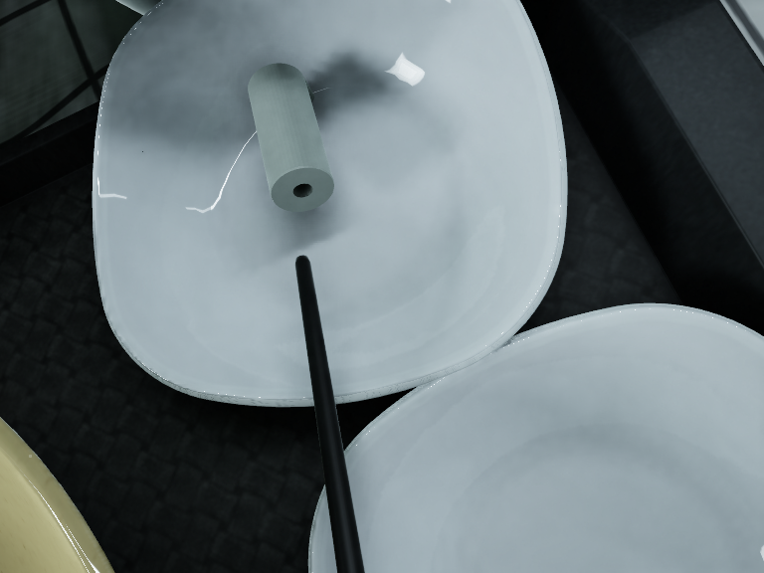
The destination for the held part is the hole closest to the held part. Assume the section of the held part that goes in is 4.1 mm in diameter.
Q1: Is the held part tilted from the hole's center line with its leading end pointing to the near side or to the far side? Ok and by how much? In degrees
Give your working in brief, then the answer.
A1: If it were straight, the held part would be seen about 54° from end-on
It's seen about 57° from end-on
Its tail end leans 57 - 54 = 3° to the far side, so its leading end points to the near side
Answer: 3 degrees to the near side
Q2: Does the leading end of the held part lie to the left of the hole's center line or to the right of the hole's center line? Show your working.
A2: Leading end at (301, 257), hole at (302, 190)
Gap along the axis ≈ 20.7 mm
Pushed straight in, it lands at (286, 193)
Its miss has a component of 16.2 px left
Scale that way ≈ 3.91 px/mm
Offset = 16.2 / 3.91 = 4.1 mm
Answer: Left
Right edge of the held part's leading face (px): (309, 255)
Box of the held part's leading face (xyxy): [294, 253, 309, 261]
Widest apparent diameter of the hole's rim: 20 px
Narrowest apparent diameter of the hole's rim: 13 px
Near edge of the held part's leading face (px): (300, 253)
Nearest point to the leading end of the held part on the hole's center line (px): (318, 253)
